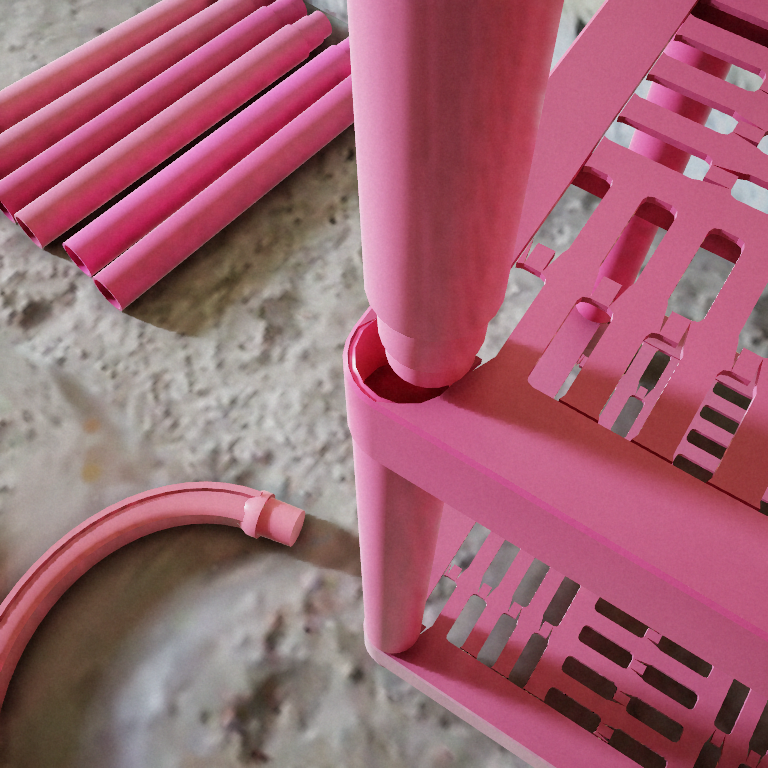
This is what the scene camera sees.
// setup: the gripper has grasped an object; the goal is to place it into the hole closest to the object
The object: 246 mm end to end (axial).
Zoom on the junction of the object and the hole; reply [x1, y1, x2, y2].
[240, 70, 650, 480]
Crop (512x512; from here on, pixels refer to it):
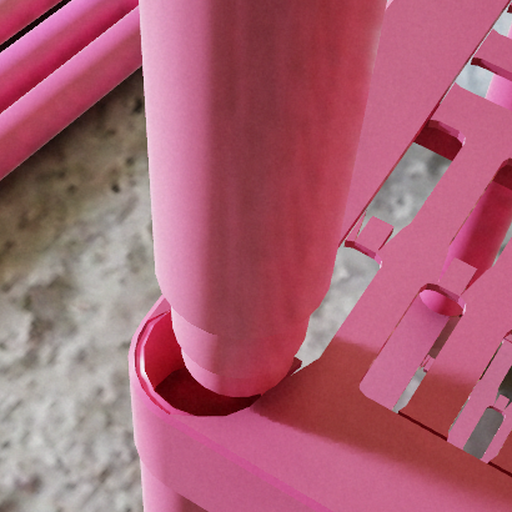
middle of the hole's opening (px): [210, 357]
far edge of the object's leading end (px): [241, 297]
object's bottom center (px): [238, 346]
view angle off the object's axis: 29°
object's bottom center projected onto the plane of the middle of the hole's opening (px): [237, 355]
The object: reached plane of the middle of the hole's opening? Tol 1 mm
no
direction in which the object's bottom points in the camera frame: [0.01, 0.44, 0.90]
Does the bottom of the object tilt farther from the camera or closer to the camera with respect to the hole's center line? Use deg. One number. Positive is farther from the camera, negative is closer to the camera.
1
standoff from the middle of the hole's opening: 3.0 mm
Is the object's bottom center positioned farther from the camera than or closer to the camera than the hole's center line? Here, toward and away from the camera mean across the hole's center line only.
farther
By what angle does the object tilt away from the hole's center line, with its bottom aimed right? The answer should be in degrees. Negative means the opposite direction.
1
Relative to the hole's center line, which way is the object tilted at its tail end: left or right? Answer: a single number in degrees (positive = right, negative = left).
-1
